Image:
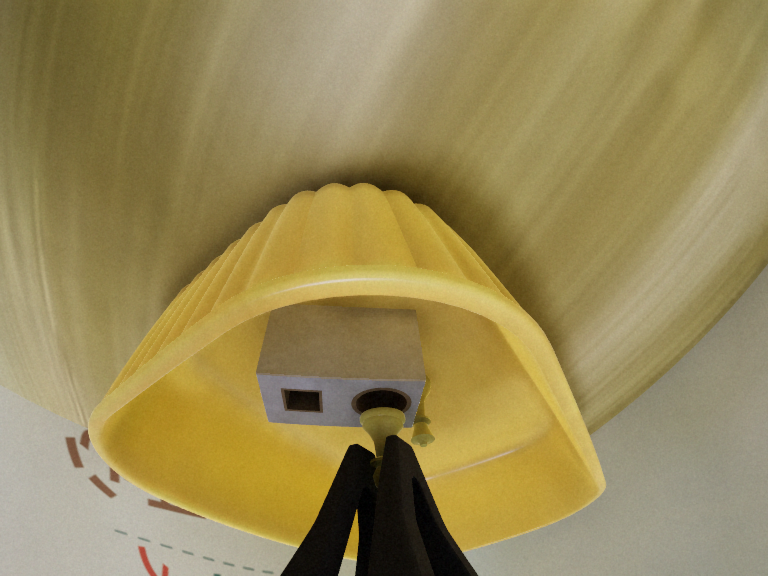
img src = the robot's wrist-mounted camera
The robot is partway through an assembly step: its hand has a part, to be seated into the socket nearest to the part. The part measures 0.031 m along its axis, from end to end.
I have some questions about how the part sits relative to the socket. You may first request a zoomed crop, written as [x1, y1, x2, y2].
[310, 360, 410, 460]
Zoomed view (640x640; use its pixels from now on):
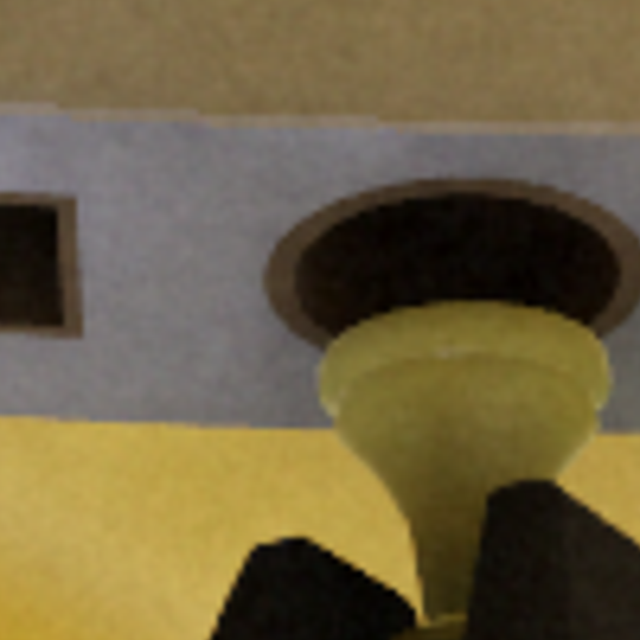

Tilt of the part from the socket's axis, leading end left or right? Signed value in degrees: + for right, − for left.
-0.1
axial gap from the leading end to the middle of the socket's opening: 2.9 mm
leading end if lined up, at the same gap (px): (459, 324)
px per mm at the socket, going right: 17.3
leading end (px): (463, 363)
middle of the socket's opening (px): (457, 282)
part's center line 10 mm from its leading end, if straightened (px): (470, 511)

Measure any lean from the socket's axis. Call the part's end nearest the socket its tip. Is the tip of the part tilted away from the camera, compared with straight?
No

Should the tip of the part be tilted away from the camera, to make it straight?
Yes
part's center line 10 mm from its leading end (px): (470, 518)

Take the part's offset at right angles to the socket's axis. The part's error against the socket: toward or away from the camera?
Away

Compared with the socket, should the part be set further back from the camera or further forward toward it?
Further forward

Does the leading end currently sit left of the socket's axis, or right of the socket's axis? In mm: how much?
0.1 mm right
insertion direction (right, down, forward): [-0.04, -0.63, 0.78]
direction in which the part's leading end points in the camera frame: [-0.05, -0.70, 0.72]
